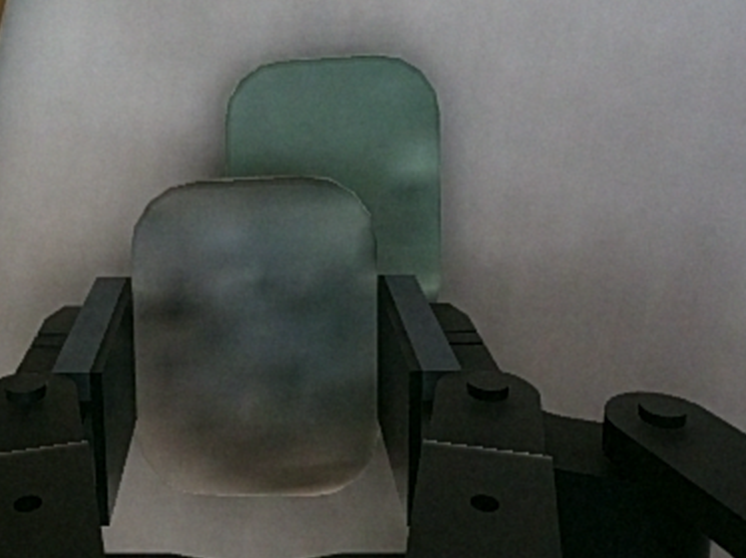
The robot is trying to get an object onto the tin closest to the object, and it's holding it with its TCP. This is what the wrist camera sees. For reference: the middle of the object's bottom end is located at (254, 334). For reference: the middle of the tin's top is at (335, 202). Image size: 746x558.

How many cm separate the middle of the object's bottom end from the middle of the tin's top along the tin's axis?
2.06 cm
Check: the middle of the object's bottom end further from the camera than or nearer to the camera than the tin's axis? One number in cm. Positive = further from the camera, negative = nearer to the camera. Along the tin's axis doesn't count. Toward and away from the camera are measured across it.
+1.37
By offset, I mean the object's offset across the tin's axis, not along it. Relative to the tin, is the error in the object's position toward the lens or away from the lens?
Away from the lens
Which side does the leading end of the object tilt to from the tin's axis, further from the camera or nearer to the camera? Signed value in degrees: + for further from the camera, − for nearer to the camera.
0
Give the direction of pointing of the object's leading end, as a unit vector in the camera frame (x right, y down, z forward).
[0.03, -0.14, 0.99]
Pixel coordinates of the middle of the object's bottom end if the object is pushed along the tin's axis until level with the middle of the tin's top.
(252, 291)
